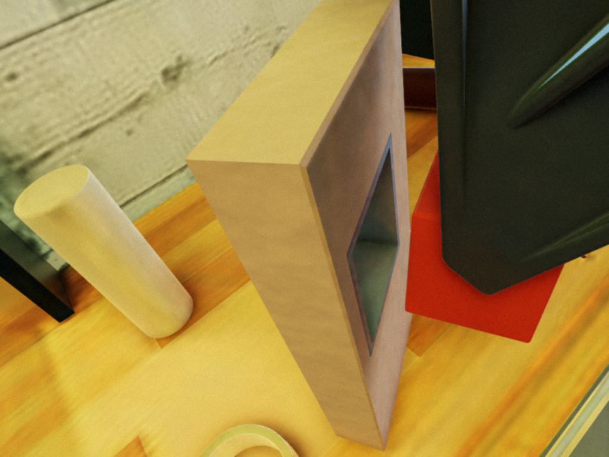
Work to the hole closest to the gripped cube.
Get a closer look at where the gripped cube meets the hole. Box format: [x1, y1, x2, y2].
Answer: [190, 50, 560, 420]
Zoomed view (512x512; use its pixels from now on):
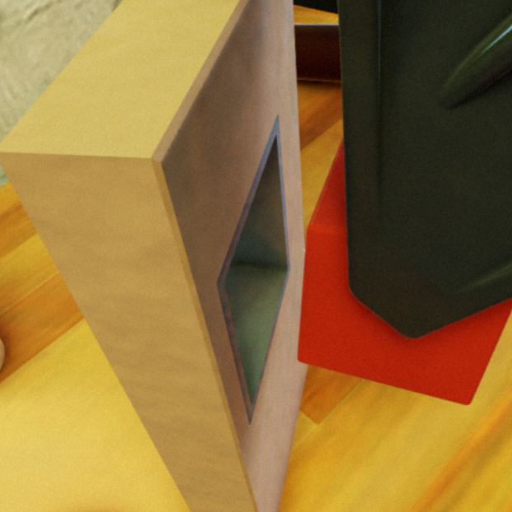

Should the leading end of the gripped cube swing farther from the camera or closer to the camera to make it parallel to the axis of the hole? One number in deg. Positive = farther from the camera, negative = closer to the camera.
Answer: 0

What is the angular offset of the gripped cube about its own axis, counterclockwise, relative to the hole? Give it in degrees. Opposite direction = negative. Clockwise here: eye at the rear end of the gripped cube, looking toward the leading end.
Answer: -8

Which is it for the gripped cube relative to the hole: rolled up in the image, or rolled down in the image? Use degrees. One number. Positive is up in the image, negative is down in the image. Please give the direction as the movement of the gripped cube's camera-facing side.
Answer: 8

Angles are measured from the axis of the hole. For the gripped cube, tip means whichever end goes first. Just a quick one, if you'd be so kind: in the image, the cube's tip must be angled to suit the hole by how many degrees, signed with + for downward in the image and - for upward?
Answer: +5°

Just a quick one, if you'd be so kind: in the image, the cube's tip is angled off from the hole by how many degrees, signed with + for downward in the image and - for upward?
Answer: -5°

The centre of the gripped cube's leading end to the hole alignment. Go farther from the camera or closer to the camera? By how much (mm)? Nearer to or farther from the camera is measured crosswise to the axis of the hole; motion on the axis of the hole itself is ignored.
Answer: Closer, 6.6 mm

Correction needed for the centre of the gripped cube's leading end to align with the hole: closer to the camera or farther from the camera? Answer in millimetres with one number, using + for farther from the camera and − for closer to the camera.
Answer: -6.6

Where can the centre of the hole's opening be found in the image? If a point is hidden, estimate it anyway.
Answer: (263, 274)

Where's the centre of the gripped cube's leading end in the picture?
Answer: (318, 248)

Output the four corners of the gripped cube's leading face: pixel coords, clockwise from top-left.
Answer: (342, 134), (327, 263), (295, 362), (306, 226)

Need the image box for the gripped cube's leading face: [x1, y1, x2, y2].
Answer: [295, 134, 342, 362]

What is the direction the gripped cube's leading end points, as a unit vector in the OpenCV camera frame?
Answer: [-0.90, -0.18, 0.39]

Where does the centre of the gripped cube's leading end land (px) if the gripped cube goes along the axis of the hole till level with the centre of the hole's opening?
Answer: (274, 244)
